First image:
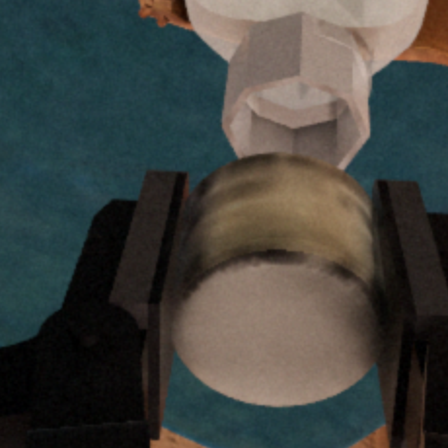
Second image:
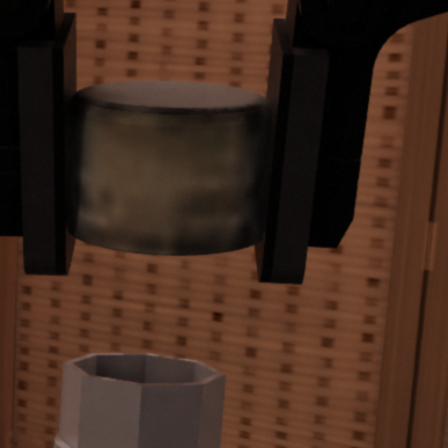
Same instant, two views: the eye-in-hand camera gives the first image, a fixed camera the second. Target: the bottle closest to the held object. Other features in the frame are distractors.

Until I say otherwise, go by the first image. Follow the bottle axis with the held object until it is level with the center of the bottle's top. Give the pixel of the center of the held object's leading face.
(283, 132)
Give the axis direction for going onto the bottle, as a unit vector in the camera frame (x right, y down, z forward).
[0.05, -0.60, 0.80]
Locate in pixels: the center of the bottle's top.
(295, 130)
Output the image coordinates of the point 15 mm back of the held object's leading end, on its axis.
(278, 302)
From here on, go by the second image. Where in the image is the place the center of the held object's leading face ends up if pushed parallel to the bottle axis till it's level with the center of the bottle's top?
(156, 367)
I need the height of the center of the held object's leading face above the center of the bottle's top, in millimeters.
22.9 mm
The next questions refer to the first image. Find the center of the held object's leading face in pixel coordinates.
(278, 233)
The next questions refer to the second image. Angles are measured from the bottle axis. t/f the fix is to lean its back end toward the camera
false
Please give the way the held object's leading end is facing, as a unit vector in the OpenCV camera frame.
[-0.03, 0.94, 0.34]
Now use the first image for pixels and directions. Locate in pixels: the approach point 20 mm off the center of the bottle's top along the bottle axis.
(292, 218)
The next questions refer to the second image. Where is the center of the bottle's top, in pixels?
(144, 367)
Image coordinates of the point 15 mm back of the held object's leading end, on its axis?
(169, 134)
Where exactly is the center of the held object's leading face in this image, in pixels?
(165, 228)
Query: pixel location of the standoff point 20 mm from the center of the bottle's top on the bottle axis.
(151, 245)
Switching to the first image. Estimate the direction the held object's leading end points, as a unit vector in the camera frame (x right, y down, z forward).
[0.02, -0.46, 0.89]
